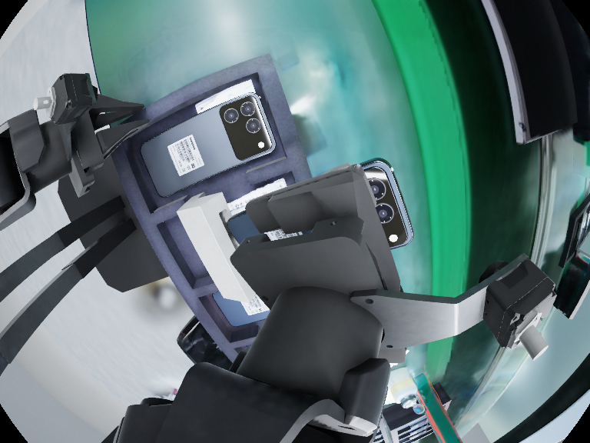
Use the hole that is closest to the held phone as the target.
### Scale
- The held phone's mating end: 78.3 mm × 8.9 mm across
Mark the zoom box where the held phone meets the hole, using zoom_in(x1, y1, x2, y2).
zoom_in(110, 90, 410, 390)
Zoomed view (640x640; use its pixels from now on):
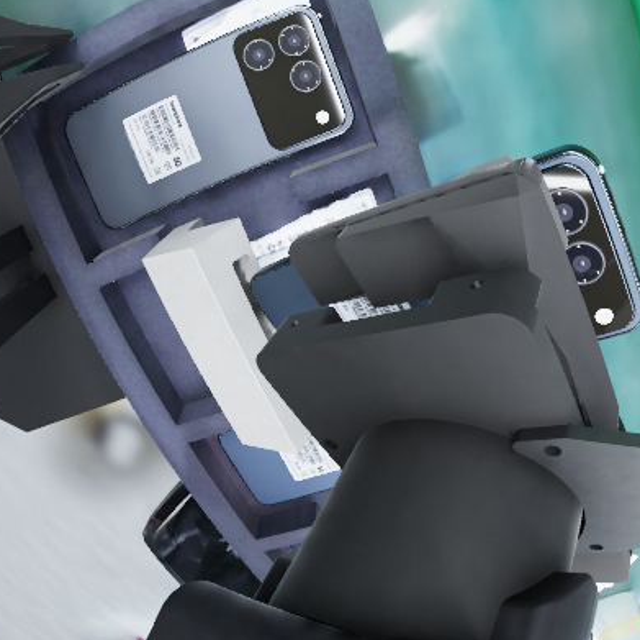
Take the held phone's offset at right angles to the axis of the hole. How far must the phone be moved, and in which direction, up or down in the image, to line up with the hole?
4.5 mm up
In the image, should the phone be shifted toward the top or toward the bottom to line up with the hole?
Toward the top
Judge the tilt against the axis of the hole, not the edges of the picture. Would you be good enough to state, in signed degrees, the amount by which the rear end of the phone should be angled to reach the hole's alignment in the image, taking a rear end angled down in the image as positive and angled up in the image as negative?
+11.4°
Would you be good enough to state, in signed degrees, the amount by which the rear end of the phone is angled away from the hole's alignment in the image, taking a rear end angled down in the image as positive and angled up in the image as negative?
-11.4°
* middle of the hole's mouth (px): (273, 332)
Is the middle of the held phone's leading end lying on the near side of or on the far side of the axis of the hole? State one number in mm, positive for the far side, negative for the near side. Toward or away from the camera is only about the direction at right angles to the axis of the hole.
+6.6
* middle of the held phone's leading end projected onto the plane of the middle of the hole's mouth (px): (283, 341)
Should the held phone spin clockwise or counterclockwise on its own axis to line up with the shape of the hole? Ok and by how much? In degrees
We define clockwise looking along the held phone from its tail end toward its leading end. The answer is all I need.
clockwise, 6.2 degrees
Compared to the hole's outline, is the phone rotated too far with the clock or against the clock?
against
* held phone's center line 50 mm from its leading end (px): (371, 317)
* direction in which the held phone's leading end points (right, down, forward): [-0.82, 0.28, 0.50]
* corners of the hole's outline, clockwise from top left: (231, 263), (247, 251), (312, 390), (299, 404)
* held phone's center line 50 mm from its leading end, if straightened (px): (374, 340)
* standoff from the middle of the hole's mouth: 4.8 mm
